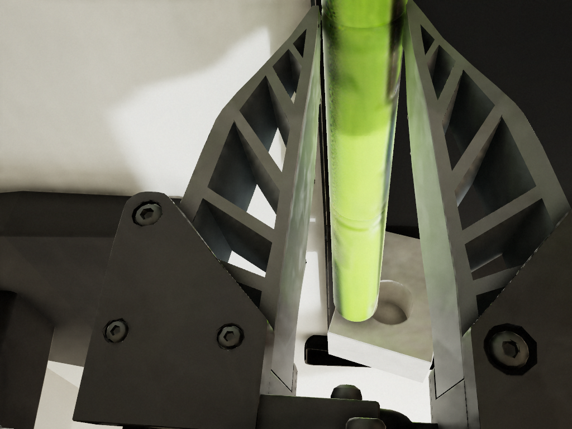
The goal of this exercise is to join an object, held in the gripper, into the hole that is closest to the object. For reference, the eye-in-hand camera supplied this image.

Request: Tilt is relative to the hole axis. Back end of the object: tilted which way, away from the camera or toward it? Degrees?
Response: Away from the camera, 4°
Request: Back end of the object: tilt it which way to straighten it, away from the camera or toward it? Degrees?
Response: Toward the camera, 4°
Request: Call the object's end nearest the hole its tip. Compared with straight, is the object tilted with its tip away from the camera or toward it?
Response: It's tilted with its tip toward the camera.
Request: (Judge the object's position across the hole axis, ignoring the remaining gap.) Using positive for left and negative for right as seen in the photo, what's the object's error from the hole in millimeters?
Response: +13.9 mm
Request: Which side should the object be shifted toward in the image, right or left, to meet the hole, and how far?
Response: Right, 13.9 mm
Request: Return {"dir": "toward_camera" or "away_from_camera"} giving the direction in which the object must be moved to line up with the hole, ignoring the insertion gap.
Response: {"dir": "away_from_camera"}
